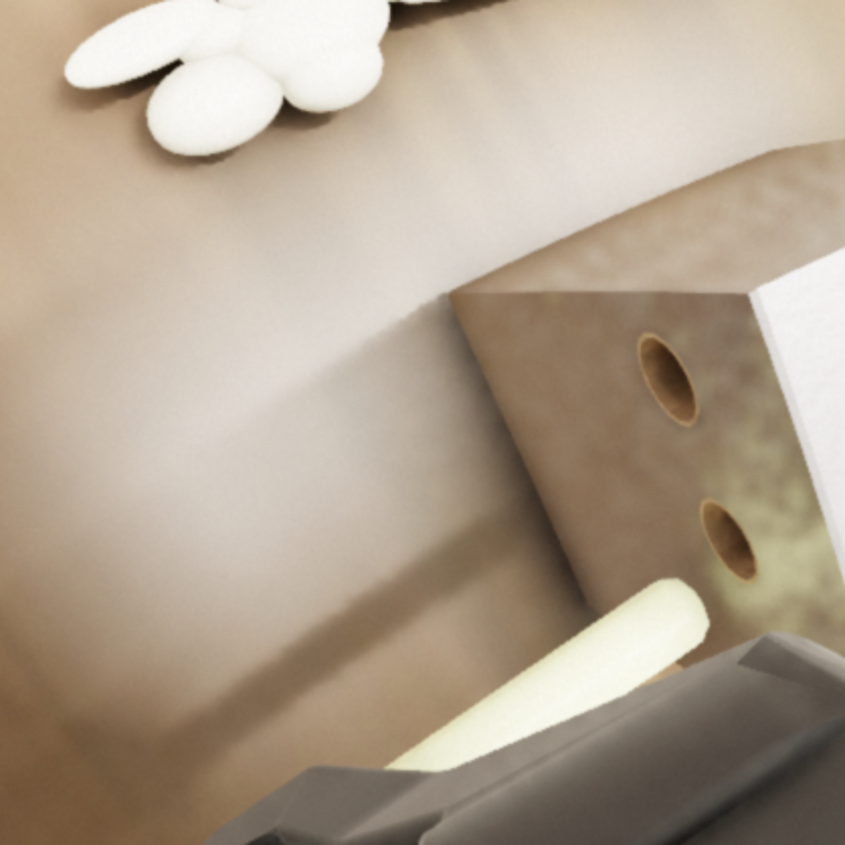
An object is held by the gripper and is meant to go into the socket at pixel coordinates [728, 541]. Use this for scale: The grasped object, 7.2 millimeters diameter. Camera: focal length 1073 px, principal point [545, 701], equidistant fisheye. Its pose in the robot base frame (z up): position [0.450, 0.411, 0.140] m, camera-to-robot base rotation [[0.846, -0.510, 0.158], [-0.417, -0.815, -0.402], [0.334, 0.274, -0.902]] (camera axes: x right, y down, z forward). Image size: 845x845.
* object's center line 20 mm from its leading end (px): [524, 716]
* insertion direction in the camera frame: [0.85, -0.51, 0.16]

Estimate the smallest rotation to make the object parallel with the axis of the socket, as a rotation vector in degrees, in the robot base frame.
[0, 4, -5]
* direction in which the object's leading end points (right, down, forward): [0.83, -0.56, 0.06]

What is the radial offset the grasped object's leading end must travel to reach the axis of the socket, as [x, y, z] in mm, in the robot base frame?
[0.0, 5.9, 6.1]

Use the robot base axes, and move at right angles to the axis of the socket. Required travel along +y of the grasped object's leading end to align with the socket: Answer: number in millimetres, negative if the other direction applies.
+5.9

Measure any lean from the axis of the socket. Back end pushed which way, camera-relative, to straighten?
Toward the camera.
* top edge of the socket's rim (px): [705, 503]

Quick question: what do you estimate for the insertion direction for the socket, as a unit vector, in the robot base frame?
[1.00, 0.00, 0.00]

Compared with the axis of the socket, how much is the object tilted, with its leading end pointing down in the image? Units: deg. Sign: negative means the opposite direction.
-3
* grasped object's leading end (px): [696, 600]
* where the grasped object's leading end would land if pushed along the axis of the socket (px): [720, 585]
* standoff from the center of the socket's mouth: 2.9 mm
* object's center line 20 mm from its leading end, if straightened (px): [519, 705]

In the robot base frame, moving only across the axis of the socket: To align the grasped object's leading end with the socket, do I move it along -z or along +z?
+z

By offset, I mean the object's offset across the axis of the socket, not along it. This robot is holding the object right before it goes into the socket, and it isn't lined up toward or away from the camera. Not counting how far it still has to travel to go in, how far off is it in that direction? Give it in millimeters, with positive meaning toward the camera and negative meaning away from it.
-7.9 mm

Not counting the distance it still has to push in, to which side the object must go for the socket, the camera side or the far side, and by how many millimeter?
To the camera side, 7.9 mm.
